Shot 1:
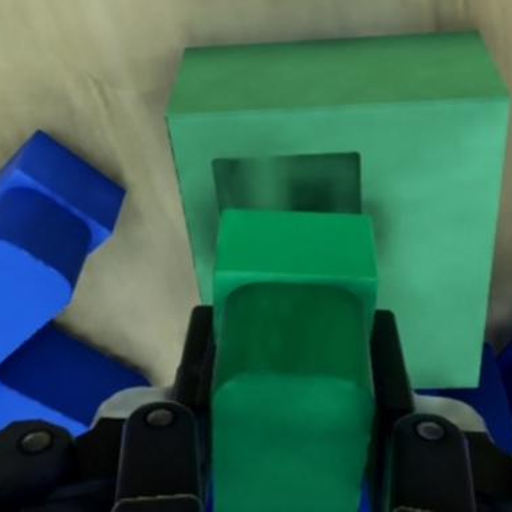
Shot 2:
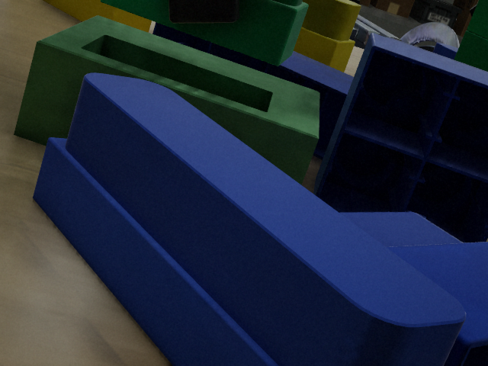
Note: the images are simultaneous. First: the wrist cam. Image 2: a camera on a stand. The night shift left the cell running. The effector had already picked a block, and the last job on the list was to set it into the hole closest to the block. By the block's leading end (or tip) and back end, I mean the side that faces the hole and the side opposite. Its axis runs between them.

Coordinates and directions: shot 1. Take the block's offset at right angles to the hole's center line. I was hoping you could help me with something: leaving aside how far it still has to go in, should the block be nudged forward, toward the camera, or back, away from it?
forward
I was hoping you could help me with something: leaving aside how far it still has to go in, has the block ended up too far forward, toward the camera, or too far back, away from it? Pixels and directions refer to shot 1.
back
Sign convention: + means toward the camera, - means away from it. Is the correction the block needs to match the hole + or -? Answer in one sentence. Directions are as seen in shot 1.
The correction is +.
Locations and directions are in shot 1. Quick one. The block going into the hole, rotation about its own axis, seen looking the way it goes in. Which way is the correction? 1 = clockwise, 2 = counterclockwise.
2
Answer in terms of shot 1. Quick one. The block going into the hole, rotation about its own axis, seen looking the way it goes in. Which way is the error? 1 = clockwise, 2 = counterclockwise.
1
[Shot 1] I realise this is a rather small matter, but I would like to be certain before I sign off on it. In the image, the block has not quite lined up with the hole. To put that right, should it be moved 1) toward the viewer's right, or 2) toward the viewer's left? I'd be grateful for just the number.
1
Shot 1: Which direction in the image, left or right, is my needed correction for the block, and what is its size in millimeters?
Right, 1.0 mm
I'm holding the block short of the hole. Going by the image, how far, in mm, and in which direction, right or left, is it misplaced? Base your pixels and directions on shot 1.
1.0 mm, left
